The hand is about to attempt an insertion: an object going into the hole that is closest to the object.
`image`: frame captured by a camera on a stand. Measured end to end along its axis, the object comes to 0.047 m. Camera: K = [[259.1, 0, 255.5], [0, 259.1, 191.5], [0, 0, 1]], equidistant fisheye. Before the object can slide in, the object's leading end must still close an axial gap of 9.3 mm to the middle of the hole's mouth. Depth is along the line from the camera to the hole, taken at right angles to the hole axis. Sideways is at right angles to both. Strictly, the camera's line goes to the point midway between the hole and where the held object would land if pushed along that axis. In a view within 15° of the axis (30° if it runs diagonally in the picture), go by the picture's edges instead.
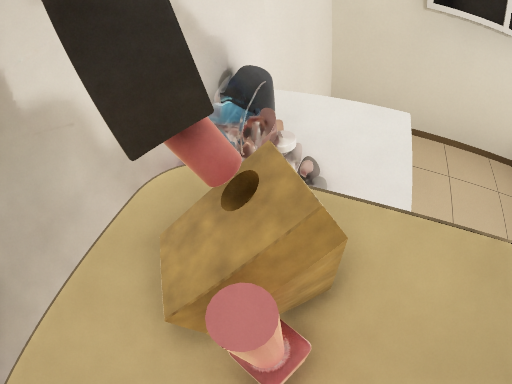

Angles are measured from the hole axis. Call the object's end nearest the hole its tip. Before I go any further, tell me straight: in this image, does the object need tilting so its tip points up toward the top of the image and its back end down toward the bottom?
Yes
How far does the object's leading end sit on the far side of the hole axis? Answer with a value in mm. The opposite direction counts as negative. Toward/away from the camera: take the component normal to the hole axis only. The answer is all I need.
0
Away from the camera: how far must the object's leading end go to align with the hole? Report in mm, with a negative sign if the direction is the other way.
0
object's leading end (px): [225, 171]
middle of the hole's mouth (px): [239, 190]
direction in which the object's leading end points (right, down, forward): [0.52, 0.59, 0.62]
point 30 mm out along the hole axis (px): [178, 136]
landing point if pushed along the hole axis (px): [242, 186]
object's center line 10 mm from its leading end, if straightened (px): [205, 153]
